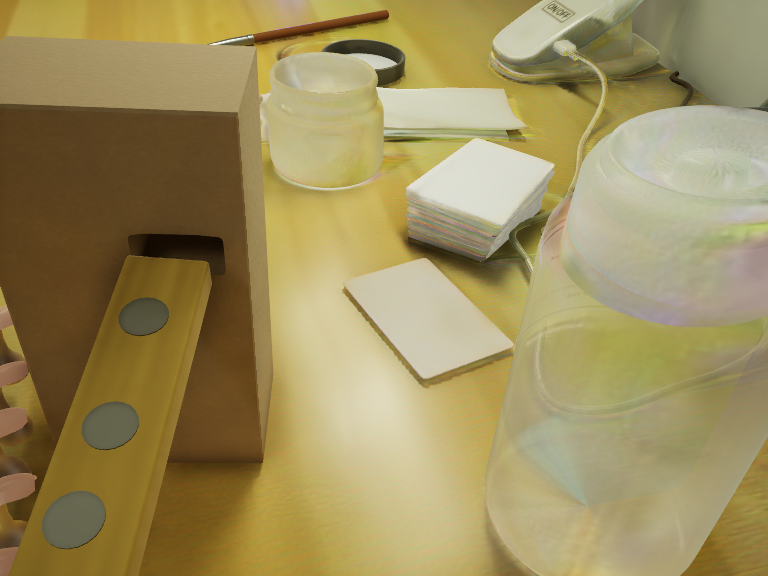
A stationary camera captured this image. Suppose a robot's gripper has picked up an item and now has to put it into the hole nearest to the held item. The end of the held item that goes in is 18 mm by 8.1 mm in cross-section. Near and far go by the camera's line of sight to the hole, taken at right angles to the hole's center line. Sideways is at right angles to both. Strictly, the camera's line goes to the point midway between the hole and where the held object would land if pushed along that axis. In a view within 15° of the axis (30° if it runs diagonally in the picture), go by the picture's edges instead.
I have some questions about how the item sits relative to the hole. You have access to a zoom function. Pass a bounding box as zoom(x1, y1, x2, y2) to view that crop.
zoom(0, 116, 460, 576)
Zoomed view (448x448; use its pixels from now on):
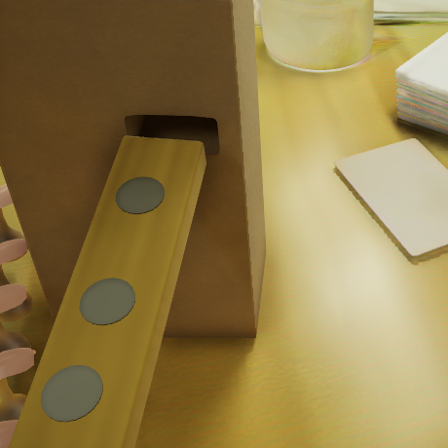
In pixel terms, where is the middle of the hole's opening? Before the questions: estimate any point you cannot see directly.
(173, 135)
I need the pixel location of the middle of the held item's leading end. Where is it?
(165, 148)
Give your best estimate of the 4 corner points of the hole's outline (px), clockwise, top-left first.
(123, 114), (216, 116), (220, 155), (130, 152)
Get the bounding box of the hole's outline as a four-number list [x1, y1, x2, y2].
[123, 114, 220, 155]
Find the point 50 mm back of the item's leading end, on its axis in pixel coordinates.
(102, 352)
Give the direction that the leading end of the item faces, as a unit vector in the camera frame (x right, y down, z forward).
[0.03, -0.75, 0.66]
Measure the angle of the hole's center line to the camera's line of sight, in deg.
38°
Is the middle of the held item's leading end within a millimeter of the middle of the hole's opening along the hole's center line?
No
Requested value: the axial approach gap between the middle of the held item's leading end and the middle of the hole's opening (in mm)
5.9 mm
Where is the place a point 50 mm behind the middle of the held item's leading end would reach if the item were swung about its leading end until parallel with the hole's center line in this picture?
(109, 324)
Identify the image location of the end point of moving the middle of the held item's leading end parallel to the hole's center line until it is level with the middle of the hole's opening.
(170, 133)
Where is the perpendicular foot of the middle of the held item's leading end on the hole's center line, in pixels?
(168, 150)
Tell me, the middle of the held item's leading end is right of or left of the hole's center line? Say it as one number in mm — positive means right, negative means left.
-0.6
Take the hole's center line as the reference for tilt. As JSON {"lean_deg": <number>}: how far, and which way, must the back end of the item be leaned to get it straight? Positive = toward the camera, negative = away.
{"lean_deg": 11}
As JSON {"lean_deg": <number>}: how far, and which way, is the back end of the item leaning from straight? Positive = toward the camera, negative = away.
{"lean_deg": -11}
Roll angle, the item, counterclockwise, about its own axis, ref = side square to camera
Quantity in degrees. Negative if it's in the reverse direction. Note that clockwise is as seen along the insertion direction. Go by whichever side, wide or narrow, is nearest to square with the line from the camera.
+19
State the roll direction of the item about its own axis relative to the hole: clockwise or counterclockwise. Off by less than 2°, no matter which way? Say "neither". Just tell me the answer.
neither
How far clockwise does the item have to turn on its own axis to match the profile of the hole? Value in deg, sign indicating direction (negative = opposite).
-1
